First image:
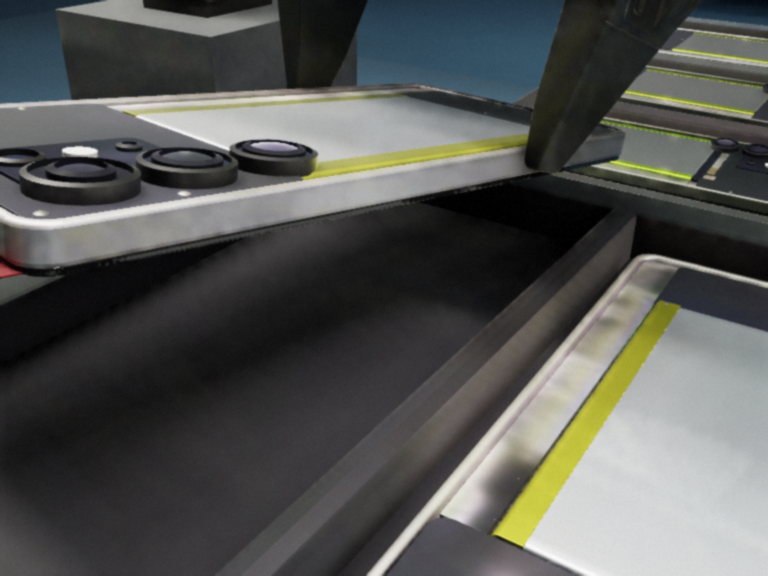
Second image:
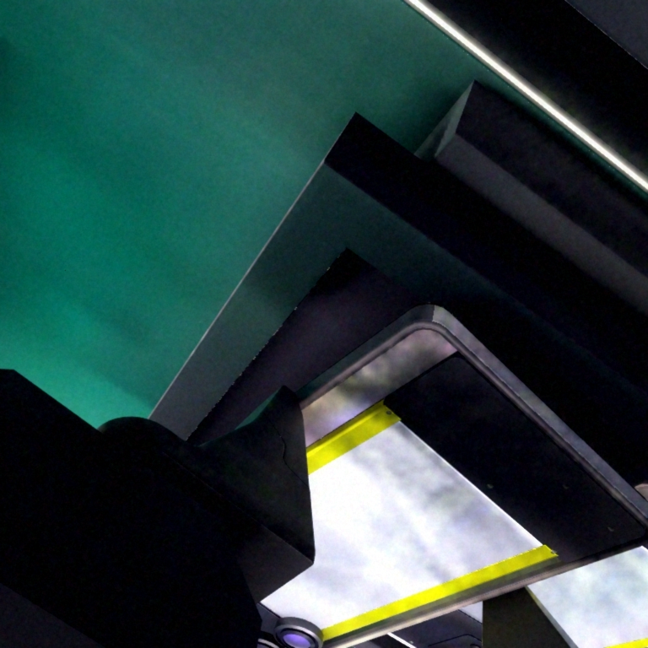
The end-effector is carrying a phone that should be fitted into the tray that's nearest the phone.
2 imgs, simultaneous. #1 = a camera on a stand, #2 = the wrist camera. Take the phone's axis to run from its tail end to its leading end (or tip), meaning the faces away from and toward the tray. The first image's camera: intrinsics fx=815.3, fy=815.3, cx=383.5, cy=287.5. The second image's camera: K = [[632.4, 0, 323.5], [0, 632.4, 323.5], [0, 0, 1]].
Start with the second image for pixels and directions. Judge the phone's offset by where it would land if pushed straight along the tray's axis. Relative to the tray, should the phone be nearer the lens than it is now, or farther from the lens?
Farther

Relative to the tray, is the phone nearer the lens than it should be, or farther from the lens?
Nearer

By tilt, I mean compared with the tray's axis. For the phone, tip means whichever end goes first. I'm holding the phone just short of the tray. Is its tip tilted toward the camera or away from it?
Away from the camera.

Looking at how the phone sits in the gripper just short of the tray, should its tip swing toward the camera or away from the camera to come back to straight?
Its tip should swing 8° toward the camera.

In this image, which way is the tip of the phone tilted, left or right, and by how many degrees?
Left, 3 degrees

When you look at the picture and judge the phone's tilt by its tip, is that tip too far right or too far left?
The tip is too far left.

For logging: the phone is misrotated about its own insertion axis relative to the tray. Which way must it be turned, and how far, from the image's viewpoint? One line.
counterclockwise 10 degrees

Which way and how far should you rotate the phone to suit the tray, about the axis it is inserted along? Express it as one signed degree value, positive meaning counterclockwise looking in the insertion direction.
+10°
